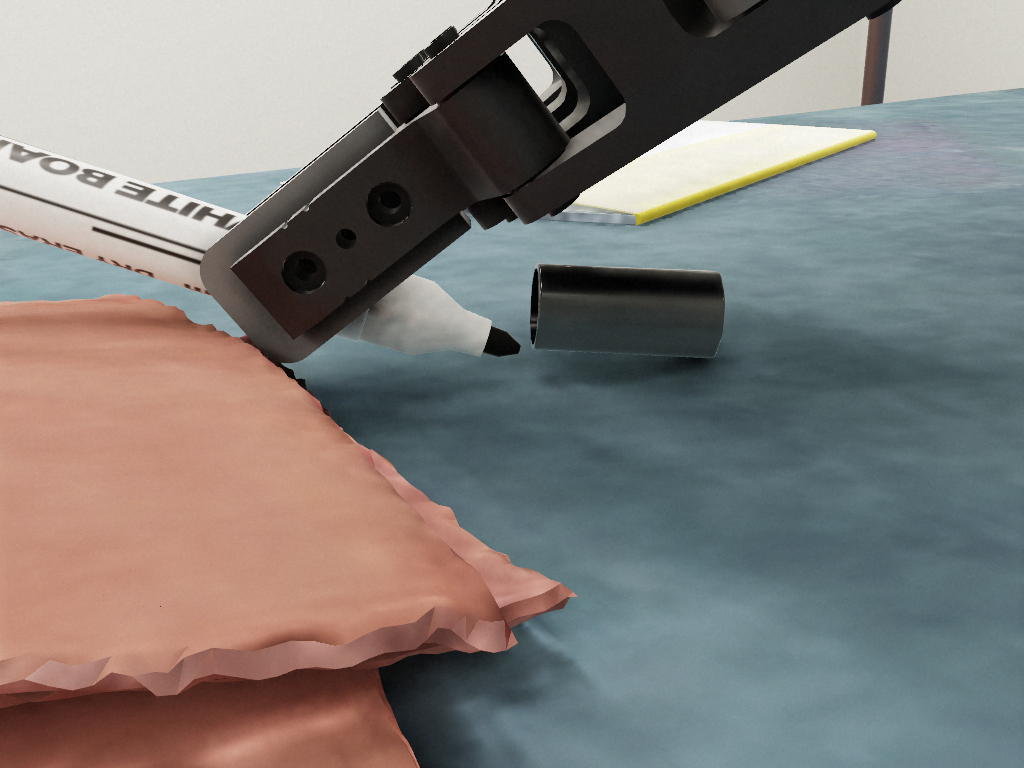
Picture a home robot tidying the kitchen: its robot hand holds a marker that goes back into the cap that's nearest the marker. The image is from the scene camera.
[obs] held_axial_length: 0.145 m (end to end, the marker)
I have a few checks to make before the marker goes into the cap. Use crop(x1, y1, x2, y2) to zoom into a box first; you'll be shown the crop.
crop(300, 170, 590, 460)
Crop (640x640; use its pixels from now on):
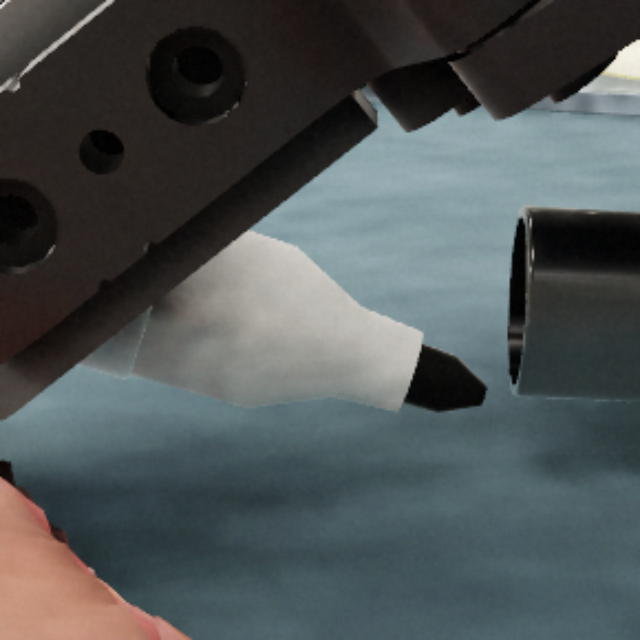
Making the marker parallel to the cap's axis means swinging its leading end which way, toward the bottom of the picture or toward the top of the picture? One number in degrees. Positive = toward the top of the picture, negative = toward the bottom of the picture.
15
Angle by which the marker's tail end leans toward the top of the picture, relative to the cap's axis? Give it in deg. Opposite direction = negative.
15
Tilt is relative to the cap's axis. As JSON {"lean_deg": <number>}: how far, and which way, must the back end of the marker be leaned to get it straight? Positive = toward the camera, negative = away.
{"lean_deg": -3}
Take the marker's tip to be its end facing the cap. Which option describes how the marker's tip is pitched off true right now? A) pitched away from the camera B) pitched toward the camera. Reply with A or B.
A
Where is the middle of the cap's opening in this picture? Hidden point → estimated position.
[517, 301]
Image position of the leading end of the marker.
[483, 395]
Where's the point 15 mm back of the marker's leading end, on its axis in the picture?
[296, 335]
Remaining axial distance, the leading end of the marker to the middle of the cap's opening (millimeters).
2.5 mm
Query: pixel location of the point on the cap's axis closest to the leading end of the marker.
[485, 299]
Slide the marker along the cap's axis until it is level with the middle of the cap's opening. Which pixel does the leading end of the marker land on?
[516, 397]
